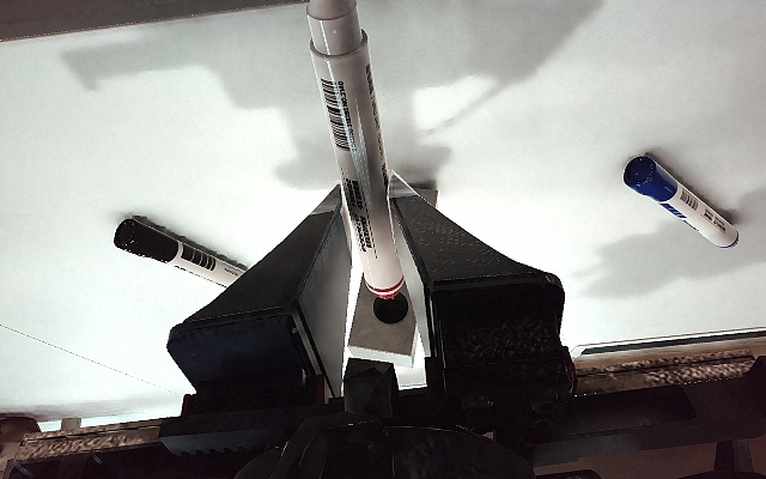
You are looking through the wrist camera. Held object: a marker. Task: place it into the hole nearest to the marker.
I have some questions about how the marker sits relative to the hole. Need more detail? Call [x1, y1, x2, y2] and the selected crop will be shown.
[300, 170, 510, 380]
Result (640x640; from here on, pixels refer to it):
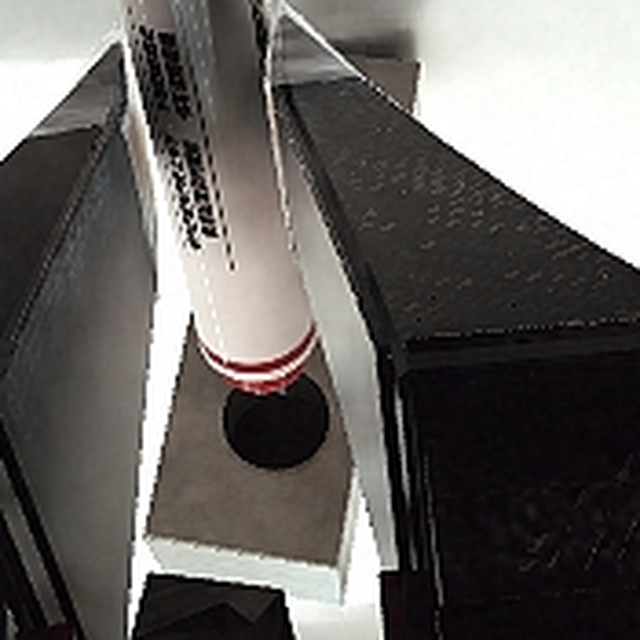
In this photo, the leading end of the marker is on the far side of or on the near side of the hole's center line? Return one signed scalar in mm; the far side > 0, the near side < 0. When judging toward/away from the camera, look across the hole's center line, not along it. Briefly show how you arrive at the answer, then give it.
Leading end at (262,357), hole at (276,417)
Gap along the axis ≈ 34.6 mm
Pushed straight in, it lands at (280,433)
Its miss has a component of 16.7 px to the near side
Scale that way ≈ 6.38 px/mm
Offset = 16.7 / 6.38 = 2.6 mm
Answer: -2.6
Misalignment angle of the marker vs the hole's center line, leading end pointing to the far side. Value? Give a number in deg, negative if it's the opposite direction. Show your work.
If it were straight, the marker would be seen about 20° from end-on
It's seen about 33° from end-on
Its back end leans 33 - 20 = 13° to the far side, so its leading end points to the near side
Answer: -13
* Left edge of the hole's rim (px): (223,430)
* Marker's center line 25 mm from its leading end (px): (240,245)
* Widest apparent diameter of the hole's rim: 108 px
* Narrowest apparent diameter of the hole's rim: 102 px
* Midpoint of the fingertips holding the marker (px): (205,39)
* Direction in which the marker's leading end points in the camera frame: [0.11, 0.61, 0.79]
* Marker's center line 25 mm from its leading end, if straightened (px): (246,287)
